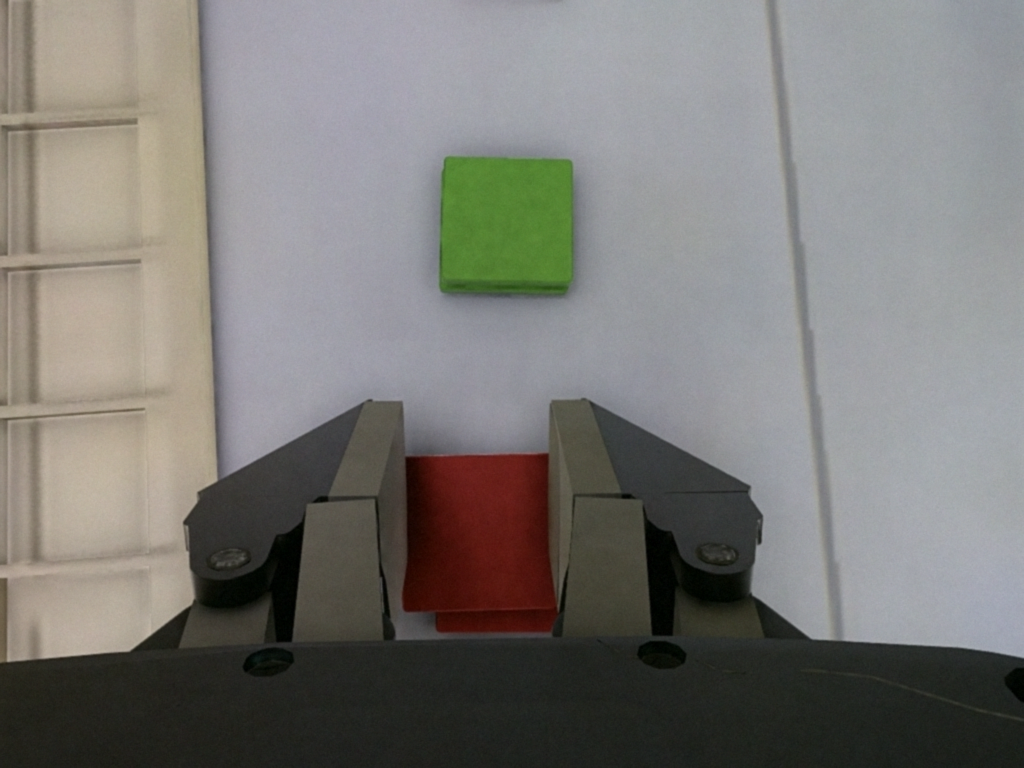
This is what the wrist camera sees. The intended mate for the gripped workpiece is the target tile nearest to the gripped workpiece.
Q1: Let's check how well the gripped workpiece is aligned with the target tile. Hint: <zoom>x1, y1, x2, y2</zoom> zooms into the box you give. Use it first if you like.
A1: <zoom>280, 350, 630, 700</zoom>
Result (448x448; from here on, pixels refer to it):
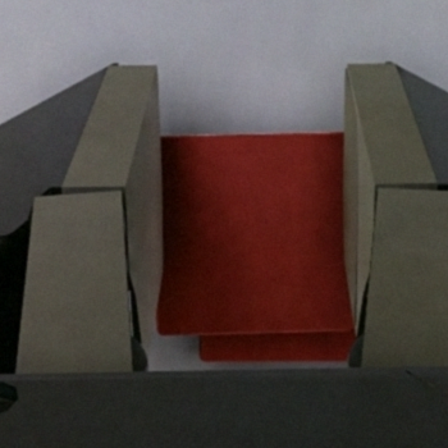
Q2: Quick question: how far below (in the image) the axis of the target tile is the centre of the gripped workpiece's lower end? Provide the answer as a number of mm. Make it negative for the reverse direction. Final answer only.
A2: -5.6
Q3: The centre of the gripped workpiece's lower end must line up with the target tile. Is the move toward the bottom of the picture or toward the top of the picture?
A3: down
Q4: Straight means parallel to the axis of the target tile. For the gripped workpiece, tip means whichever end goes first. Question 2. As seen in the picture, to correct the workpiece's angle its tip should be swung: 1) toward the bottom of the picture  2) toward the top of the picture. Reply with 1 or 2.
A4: 1
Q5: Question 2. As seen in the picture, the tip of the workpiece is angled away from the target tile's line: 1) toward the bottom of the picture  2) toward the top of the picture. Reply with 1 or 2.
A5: 2
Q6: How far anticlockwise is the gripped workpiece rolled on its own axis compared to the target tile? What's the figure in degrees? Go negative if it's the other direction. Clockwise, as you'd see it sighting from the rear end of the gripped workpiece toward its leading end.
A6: 2
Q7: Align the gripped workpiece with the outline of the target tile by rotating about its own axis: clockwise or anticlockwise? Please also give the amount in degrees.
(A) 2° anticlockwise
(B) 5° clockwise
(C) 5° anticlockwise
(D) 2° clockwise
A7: D
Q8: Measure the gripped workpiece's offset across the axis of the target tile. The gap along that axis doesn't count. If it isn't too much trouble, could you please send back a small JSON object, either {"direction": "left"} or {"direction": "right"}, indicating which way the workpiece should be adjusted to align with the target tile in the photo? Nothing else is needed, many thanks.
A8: {"direction": "right"}
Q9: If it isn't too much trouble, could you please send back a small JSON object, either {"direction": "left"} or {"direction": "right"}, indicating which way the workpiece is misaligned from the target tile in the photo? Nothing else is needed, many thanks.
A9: {"direction": "left"}
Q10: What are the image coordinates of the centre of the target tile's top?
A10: x=288, y=271
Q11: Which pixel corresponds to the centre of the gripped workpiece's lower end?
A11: x=254, y=231
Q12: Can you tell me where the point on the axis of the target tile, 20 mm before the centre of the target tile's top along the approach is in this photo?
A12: x=292, y=274
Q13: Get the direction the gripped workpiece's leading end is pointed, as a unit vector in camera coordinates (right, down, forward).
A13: [-0.03, 0.05, 1.00]
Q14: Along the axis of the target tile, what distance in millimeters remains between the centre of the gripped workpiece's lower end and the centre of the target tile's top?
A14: Hard to tell when looking along the axis: roughly 7 to 25 mm. A side view would settle it.
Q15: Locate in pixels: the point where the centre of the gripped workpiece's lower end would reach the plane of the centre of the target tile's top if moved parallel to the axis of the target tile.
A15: x=254, y=232
